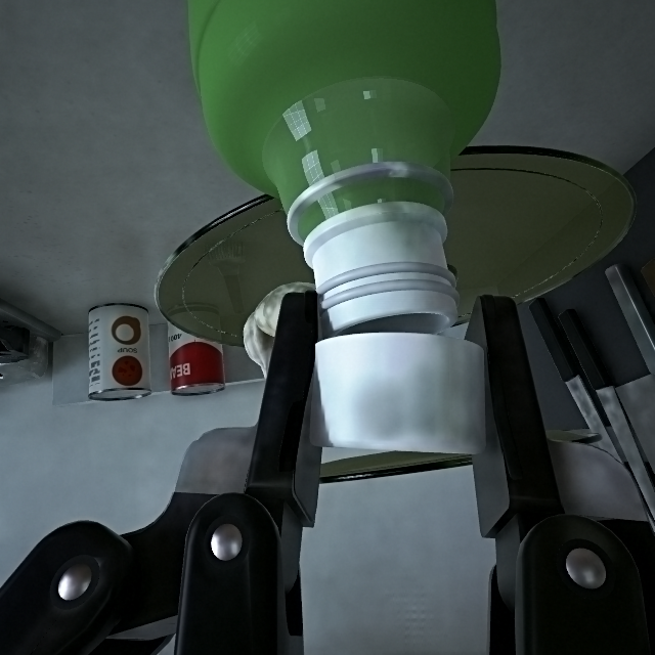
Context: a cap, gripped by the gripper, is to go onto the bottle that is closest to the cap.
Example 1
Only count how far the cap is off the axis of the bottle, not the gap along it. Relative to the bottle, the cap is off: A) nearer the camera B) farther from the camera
A

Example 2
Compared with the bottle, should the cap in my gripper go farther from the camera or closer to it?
It should go farther from the camera.

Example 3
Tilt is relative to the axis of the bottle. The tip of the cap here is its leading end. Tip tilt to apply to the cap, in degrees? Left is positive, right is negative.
+10.9°

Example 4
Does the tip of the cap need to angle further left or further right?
Further left

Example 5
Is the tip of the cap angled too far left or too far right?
Too far right
